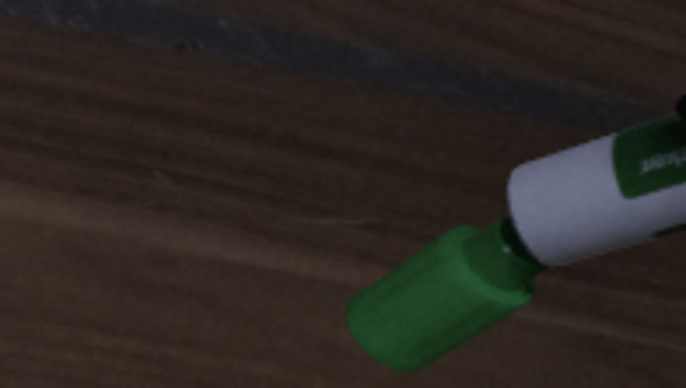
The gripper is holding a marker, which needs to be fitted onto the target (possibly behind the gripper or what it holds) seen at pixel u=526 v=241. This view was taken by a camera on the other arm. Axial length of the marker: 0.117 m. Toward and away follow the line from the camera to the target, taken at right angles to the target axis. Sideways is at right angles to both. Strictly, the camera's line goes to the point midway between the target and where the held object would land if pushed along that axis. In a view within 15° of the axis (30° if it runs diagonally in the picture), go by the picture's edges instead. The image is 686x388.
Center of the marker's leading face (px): (534, 217)
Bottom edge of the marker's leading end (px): (556, 265)
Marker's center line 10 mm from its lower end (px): (610, 193)
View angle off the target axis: 61°
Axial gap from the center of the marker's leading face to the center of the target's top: 4.3 mm
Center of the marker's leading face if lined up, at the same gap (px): (550, 225)
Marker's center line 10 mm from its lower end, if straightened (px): (593, 177)

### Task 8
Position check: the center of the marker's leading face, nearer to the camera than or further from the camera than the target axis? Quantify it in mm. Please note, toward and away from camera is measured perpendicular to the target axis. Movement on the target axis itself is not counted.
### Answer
Nearer, 1.4 mm

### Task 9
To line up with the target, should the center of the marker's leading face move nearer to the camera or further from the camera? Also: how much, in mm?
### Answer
Further, 1.4 mm

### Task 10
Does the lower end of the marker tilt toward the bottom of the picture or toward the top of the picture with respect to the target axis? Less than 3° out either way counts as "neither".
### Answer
Up

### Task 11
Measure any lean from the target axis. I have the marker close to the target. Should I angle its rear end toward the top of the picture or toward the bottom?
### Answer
Top

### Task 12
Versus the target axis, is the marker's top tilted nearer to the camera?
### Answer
No
